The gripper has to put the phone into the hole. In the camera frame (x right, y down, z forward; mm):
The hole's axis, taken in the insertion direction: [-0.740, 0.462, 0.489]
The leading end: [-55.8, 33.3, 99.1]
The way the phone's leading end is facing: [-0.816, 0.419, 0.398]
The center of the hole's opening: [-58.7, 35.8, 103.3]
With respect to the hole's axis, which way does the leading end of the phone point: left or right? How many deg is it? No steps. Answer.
7° left
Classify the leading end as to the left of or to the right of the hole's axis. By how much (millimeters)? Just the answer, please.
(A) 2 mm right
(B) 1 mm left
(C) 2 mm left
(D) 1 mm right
C
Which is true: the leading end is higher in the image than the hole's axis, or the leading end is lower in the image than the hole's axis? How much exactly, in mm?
1 mm lower
